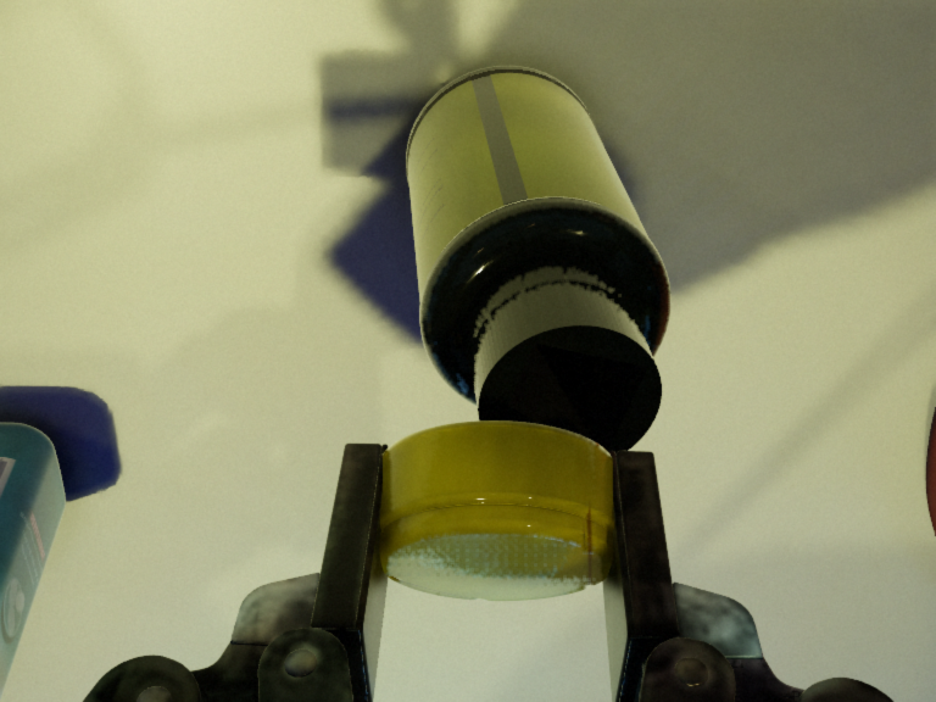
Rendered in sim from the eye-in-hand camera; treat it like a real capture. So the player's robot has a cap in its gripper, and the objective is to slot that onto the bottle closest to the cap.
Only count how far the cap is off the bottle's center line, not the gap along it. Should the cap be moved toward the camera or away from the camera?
toward the camera
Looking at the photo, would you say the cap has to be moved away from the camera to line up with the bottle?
No
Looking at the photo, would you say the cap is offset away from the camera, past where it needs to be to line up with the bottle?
Yes
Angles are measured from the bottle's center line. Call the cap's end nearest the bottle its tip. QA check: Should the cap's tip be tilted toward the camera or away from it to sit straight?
The tip should be tilted 24.7° away from the camera.
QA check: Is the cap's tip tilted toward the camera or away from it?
The tip is tilted 24.7° toward the camera.
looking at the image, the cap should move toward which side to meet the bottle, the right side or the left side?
the right side
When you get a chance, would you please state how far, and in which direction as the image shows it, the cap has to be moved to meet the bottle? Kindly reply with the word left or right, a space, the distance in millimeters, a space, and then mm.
right 14.9 mm
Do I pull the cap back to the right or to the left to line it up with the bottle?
right
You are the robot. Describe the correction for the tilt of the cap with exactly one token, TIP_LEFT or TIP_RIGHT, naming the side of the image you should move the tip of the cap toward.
TIP_LEFT
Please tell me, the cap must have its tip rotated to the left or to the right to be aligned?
To the left.
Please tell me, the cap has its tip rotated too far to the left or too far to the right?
Too far to the right.
